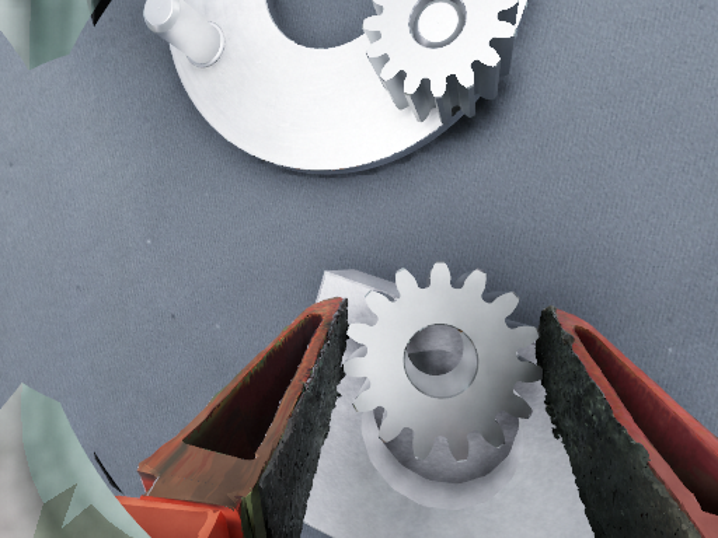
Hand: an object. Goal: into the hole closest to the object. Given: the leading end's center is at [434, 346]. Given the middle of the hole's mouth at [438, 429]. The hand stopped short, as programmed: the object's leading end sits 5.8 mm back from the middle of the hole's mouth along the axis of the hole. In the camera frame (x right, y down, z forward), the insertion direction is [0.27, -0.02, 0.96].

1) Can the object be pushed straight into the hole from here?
No. Tilt the object's back end 7° left and 7° farther from the camera, pivoting on its leading end. Move the object 8 mm right and 23 mm farther from the camera. Then push it straight in.
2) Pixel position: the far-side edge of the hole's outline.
[413, 501]
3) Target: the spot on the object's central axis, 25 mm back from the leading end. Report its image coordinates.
[440, 360]
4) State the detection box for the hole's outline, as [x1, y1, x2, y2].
[361, 350, 523, 509]
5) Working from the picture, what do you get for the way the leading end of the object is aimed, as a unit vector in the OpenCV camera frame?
[0.12, 0.06, 0.99]
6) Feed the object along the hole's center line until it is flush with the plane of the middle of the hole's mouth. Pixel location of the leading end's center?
[436, 342]
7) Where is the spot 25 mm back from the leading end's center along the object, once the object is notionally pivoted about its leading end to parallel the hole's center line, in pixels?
[422, 368]
